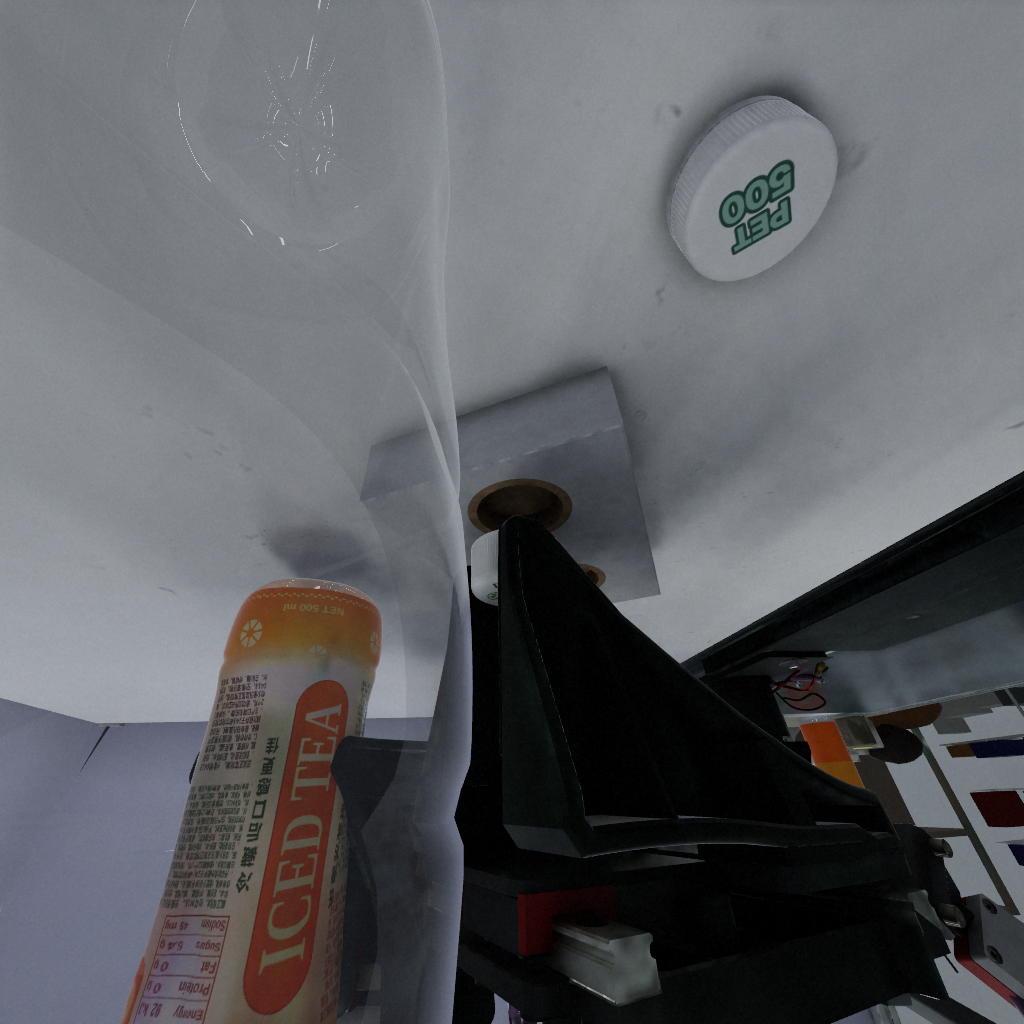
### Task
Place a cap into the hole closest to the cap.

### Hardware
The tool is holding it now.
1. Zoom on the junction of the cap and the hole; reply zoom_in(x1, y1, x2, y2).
zoom_in(450, 450, 650, 650)
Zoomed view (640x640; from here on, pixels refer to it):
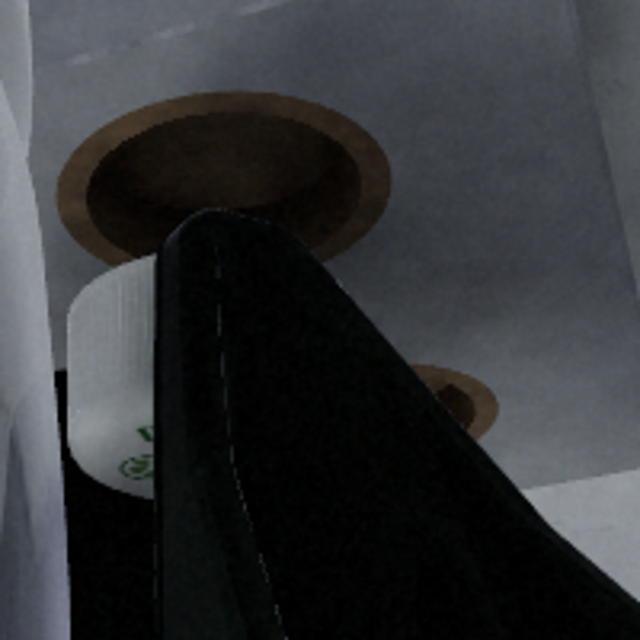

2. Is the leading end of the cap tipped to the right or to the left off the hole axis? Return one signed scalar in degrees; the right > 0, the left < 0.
1

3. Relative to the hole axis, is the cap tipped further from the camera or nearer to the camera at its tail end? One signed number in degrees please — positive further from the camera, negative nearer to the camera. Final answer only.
2
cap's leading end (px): [210, 320]
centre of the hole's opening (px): [224, 198]
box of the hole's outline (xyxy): [86, 112, 361, 271]
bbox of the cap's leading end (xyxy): [68, 246, 352, 382]
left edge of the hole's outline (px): [86, 207]
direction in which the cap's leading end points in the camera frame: [-0.03, -0.83, 0.55]
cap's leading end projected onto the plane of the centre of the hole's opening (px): [203, 200]
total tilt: 2°
